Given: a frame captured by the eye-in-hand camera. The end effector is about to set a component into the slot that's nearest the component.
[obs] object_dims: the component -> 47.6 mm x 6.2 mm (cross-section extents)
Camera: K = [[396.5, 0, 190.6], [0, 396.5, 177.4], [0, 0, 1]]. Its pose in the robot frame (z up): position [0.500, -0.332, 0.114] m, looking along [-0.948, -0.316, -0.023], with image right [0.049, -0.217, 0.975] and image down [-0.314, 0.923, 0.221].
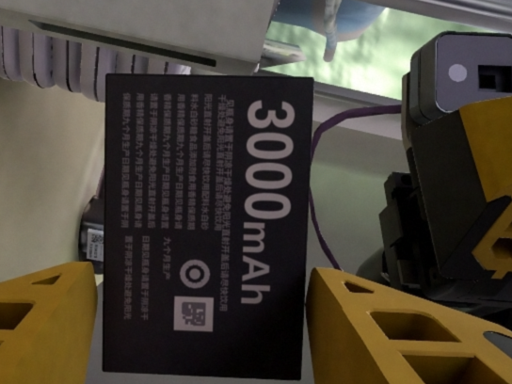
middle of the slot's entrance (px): (124, 43)
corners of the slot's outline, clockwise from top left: (26, 18), (216, 60), (215, 67), (40, 29)
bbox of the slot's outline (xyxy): [26, 18, 216, 67]
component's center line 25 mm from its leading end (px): (205, 183)
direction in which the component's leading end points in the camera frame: [0.03, -1.00, -0.06]
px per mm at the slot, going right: 3.8
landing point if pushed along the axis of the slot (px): (214, 51)
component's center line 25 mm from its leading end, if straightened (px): (185, 180)
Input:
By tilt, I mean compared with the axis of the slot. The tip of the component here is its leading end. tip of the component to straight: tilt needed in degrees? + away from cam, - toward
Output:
-2°
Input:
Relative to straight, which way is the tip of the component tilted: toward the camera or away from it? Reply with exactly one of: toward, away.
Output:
away
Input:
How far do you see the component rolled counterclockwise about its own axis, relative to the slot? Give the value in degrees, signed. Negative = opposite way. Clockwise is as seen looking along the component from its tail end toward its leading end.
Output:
-1
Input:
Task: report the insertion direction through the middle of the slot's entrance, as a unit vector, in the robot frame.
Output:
[0.39, -0.92, 0.00]
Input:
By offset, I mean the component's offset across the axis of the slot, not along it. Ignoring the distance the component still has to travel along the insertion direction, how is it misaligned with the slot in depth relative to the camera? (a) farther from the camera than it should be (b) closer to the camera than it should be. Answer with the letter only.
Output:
b
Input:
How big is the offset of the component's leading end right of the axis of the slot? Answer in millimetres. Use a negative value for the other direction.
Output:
22.1
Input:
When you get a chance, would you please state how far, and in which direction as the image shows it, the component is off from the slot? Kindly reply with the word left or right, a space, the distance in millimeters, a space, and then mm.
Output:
right 22.1 mm
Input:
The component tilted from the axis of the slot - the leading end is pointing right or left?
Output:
left
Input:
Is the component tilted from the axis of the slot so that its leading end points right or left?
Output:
left
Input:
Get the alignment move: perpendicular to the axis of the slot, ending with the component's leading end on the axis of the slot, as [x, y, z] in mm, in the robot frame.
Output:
[-11.6, -4.9, -24.3]
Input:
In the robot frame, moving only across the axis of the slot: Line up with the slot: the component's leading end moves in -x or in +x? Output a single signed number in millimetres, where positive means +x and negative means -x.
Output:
-11.6
